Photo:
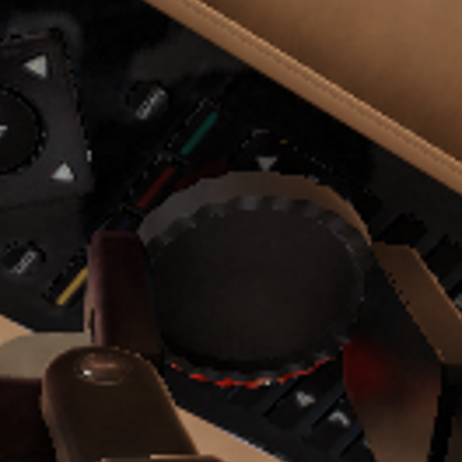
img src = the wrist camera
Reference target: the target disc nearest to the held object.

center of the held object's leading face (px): (245, 265)
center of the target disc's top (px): (253, 300)
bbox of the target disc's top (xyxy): [136, 203, 370, 388]
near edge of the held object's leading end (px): (224, 170)
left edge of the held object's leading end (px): (126, 287)
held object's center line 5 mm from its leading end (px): (250, 290)
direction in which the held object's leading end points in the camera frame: [0.05, -0.60, 0.80]
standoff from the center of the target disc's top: 4 mm
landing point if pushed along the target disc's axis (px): (242, 249)
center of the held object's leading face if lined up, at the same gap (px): (256, 317)
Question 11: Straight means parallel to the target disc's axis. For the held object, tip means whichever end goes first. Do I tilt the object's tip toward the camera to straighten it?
No.
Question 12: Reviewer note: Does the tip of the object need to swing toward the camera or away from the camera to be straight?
The tip needs to swing 5° away from the camera.
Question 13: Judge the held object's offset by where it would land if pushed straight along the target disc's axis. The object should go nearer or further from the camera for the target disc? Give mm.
Further, 9 mm.
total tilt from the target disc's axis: 5°
